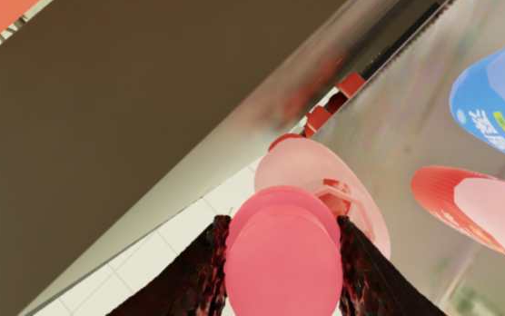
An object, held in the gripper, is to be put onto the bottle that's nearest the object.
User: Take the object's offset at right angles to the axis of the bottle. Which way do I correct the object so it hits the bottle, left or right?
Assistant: right
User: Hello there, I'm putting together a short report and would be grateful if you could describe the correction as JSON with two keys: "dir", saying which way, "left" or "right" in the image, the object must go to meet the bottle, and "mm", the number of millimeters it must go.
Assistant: {"dir": "right", "mm": 15}
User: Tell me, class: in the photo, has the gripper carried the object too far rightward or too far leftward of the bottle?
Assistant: It has carried it too far leftward.
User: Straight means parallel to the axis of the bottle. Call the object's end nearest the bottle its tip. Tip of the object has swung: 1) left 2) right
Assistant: 1
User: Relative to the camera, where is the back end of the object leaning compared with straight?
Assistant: Toward the camera
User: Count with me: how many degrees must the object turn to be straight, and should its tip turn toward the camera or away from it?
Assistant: 3.3 degrees, toward the camera.
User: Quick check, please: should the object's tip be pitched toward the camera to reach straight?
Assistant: Yes
